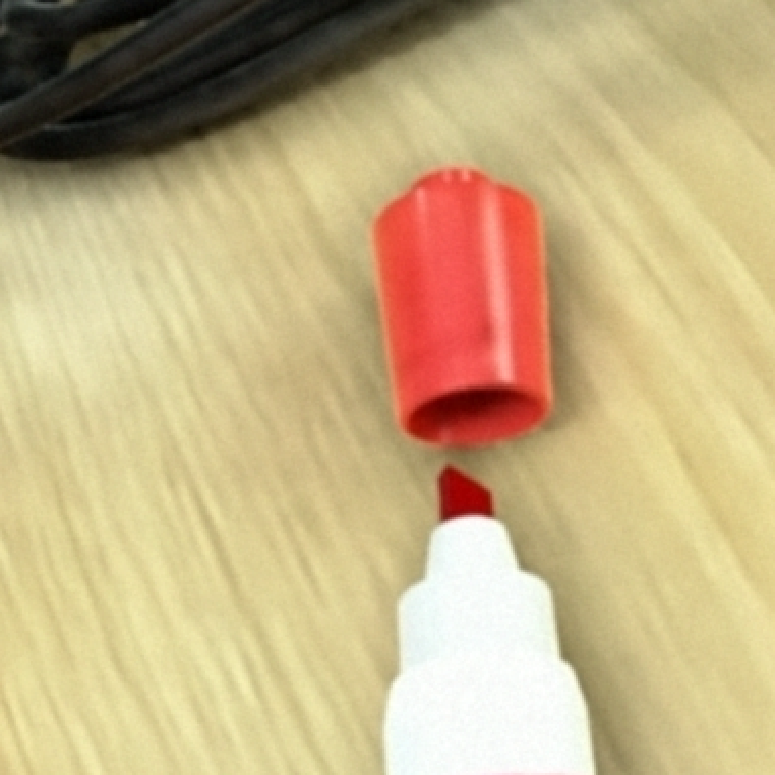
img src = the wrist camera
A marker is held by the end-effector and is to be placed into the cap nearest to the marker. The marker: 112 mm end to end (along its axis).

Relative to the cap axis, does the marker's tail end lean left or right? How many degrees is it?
Left, 1°
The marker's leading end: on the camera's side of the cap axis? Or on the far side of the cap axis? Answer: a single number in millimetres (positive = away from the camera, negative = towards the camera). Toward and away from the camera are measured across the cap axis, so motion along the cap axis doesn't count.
-7.7
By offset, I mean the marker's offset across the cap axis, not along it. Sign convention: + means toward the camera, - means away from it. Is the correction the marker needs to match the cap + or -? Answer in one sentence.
The correction is -.
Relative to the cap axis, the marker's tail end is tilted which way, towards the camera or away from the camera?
Towards
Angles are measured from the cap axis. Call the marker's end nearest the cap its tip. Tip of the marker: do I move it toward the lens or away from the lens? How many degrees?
Toward the lens, 10°
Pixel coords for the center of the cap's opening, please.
(474, 417)
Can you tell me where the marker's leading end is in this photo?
(454, 471)
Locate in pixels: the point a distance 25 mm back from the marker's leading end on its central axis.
(477, 734)
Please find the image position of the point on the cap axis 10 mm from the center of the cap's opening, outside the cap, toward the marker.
(483, 509)
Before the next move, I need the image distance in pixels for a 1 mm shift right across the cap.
10.3
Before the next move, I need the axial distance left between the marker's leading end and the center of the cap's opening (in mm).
8.8 mm
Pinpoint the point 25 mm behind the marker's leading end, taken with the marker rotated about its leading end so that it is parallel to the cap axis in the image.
(482, 745)
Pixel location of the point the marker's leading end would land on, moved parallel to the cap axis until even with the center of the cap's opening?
(447, 386)
